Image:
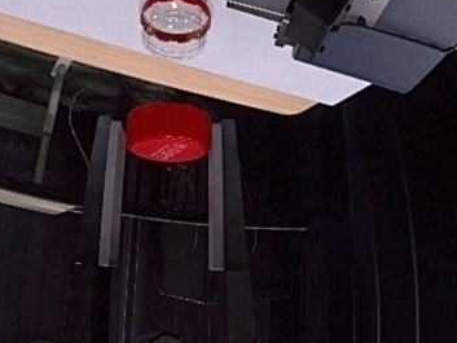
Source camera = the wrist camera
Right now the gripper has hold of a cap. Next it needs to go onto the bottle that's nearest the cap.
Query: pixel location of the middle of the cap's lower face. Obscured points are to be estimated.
(169,118)
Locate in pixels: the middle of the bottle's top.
(173,45)
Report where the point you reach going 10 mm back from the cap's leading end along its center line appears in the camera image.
(168,144)
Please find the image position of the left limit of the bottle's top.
(142,42)
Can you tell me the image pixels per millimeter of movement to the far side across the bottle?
1.4
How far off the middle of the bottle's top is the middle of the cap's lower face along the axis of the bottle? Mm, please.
32.3 mm
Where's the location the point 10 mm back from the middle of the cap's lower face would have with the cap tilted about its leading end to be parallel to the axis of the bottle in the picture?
(167,144)
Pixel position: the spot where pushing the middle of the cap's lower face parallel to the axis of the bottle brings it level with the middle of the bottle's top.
(174,44)
